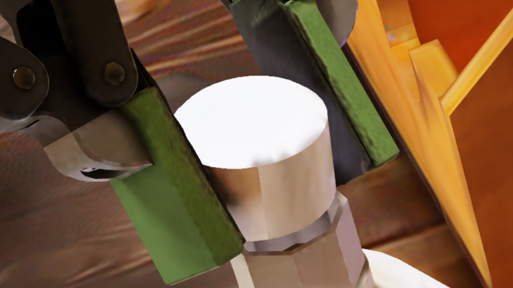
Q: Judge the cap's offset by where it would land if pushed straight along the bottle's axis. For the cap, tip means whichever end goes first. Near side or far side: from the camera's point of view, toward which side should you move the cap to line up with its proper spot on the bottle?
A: Near side
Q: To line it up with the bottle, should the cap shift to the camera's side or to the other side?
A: the camera's side
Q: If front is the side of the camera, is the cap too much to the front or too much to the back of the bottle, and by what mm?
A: Too much to the back, 2 mm.
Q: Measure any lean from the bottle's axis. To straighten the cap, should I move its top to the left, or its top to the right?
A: Top to the left
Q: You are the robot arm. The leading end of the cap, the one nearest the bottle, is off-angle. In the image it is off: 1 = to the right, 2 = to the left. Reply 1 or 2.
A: 2
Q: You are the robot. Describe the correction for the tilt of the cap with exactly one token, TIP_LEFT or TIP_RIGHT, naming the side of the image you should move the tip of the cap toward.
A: TIP_RIGHT
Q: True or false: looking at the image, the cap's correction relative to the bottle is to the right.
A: True
